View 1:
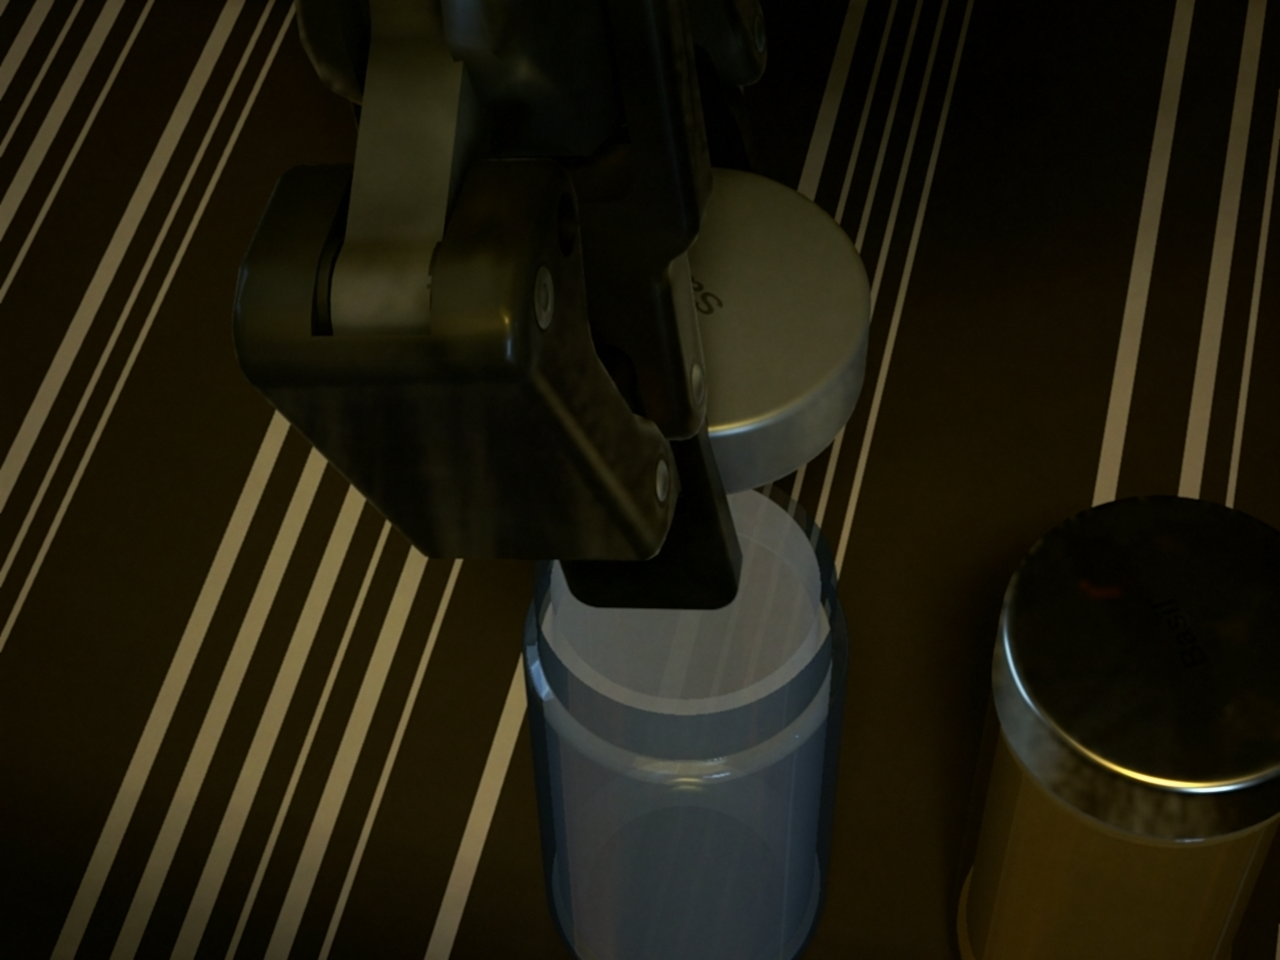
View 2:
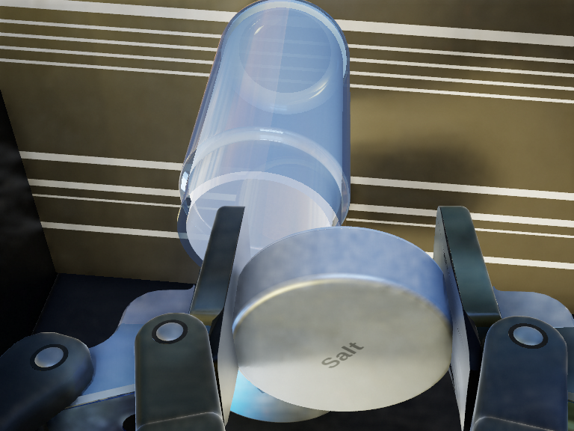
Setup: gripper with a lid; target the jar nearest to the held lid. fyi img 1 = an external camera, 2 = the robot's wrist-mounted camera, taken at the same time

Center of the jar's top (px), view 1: [685, 632]
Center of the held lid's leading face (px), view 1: [688, 359]
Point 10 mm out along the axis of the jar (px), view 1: [684, 589]
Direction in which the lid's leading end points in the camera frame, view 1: [0.01, 0.60, 0.80]
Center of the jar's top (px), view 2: [263, 203]
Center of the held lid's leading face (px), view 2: [340, 301]
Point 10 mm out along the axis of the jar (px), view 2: [259, 231]
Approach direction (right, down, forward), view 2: [0.07, -0.68, 0.73]
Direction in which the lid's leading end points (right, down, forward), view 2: [0.05, -0.68, 0.73]
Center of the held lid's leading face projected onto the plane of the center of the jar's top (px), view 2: [341, 197]
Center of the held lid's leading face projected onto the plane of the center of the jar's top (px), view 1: [688, 510]
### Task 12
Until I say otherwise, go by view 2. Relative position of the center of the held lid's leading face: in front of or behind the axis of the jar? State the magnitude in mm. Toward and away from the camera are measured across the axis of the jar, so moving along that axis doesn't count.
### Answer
In front, 4 mm
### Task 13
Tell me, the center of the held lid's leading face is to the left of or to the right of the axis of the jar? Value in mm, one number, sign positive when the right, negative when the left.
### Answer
19
